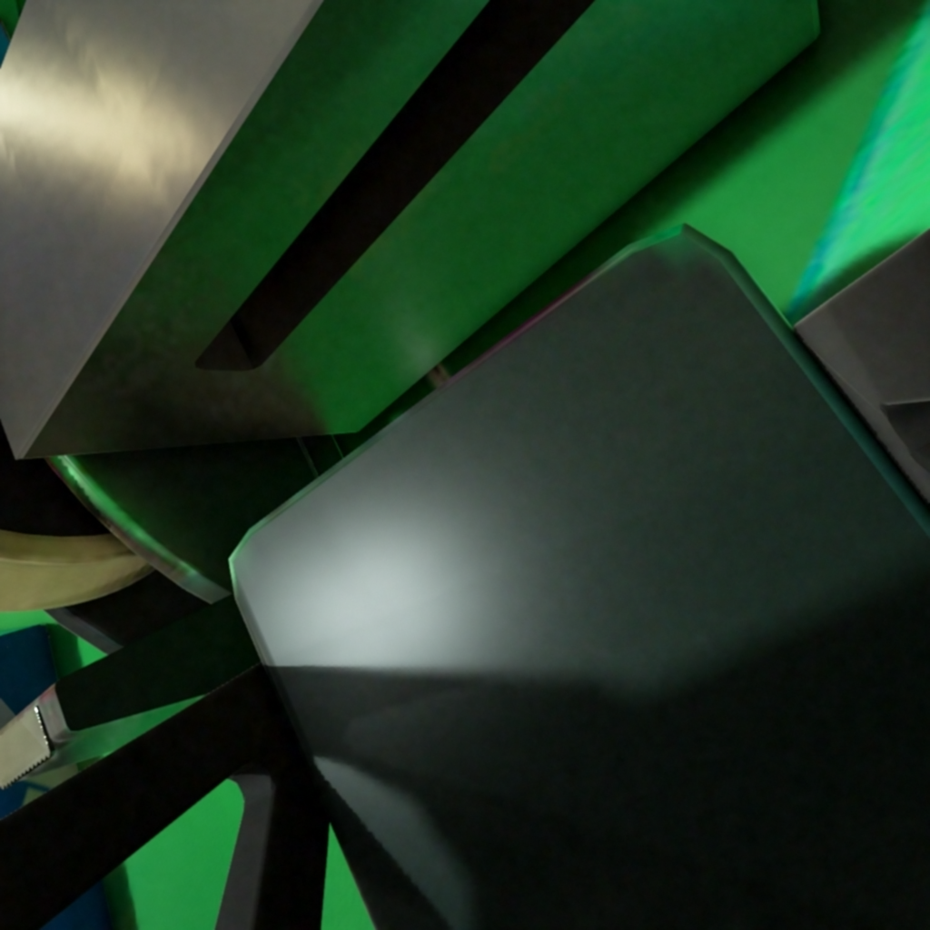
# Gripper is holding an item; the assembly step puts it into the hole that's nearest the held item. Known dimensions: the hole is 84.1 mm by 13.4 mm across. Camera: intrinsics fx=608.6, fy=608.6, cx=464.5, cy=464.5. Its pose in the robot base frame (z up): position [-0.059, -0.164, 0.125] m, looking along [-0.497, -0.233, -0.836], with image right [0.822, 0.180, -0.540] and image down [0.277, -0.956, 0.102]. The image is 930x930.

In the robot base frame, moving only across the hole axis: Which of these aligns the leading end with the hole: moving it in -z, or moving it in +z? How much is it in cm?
-z, 0.11 cm
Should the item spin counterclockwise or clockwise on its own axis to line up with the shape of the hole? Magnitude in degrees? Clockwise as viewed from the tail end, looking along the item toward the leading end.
counterclockwise, 12°
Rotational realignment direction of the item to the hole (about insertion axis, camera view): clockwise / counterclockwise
counterclockwise
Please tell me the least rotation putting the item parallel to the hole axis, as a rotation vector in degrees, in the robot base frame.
[2, 2, -2]
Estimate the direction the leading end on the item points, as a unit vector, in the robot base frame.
[-0.75, 0.66, -0.04]
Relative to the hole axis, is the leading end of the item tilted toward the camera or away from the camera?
away
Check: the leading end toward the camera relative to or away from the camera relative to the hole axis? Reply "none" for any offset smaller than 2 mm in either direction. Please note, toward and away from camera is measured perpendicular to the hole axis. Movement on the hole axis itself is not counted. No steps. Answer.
away
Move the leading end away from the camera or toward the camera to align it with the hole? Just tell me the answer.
toward
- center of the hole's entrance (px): (375, 195)
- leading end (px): (426, 405)
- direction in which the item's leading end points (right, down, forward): [-0.47, -0.85, 0.25]
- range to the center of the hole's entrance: 9.3 cm
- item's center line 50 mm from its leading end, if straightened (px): (617, 761)
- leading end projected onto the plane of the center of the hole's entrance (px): (334, 235)
